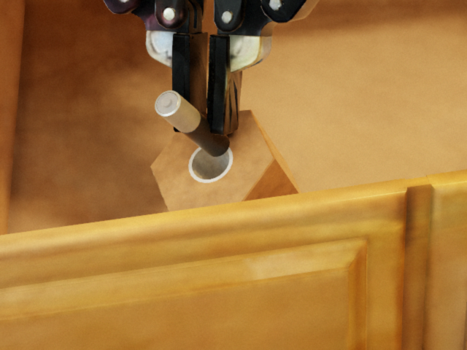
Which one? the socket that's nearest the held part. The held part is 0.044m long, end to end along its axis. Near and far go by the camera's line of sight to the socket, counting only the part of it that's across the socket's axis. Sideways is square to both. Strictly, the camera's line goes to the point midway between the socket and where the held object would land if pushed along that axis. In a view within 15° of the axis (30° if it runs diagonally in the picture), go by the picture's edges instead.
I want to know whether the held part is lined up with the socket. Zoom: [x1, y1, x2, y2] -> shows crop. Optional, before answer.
[130, 40, 270, 180]
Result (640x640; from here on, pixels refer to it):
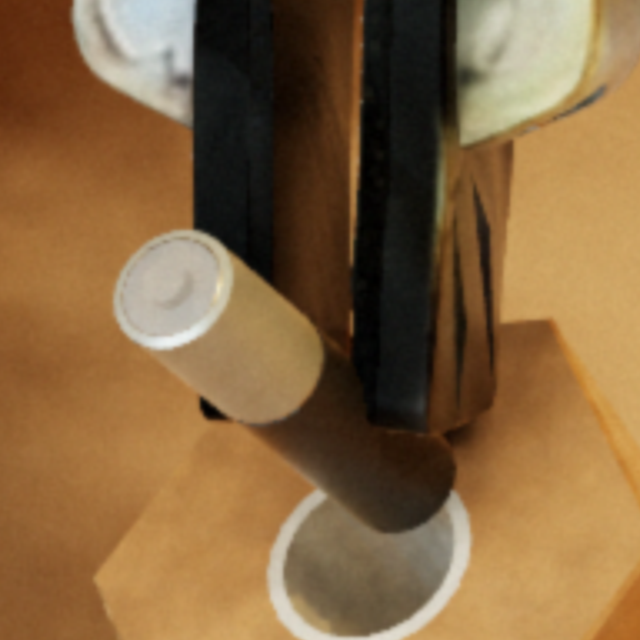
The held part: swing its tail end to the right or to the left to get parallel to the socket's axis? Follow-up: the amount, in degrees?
7 degrees right
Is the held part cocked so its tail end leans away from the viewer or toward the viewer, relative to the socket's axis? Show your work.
If it were straight, the held part would be seen about 39° from end-on
It's seen about 34° from end-on
Its tail end leans 39 - 34 = 5° toward the viewer, so its leading end points away from the viewer
So: Toward
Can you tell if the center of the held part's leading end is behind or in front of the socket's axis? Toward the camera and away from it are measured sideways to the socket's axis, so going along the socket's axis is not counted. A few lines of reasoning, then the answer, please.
Leading end at [403, 480], socket at [368, 556]
Gap along the axis ≈ 0.7 mm
Pushed straight in, it lands at [406, 484]
Its miss has a component of 34.1 px away from the viewer
Scale that way ≈ 9.15 px/mm
Offset = 34.1 / 9.15 = 3.7 mm
So: Behind
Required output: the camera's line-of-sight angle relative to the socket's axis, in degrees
38
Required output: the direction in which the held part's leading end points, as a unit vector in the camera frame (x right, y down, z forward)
[0.41, 0.33, 0.85]
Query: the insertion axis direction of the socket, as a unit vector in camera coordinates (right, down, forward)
[0.37, 0.48, 0.80]
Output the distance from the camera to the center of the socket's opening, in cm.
40.3 cm
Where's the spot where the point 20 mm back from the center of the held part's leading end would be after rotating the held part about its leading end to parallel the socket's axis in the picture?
[310, 358]
